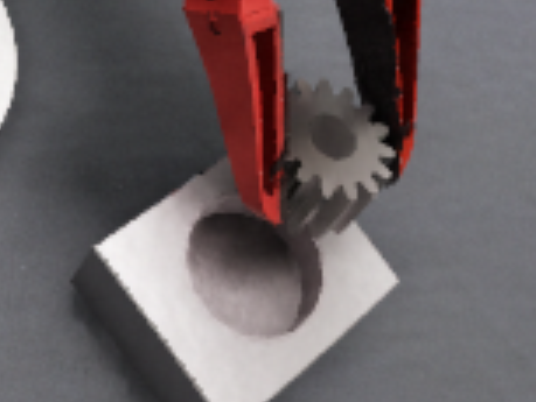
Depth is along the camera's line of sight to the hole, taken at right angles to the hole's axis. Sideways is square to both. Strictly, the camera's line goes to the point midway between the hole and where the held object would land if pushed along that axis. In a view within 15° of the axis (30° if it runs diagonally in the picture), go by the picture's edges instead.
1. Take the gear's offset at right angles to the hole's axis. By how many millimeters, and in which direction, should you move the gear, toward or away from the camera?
27 mm toward the camera
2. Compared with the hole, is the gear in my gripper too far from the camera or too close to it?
It's too far from the camera.
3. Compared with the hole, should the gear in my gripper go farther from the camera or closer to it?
It should go closer to the camera.
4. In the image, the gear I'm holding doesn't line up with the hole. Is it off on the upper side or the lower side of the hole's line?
upper
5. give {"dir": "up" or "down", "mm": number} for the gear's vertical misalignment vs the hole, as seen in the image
{"dir": "up", "mm": 10}
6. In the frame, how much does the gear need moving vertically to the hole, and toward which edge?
10 mm, toward the bottom edge
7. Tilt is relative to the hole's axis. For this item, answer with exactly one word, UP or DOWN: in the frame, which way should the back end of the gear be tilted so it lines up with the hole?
DOWN
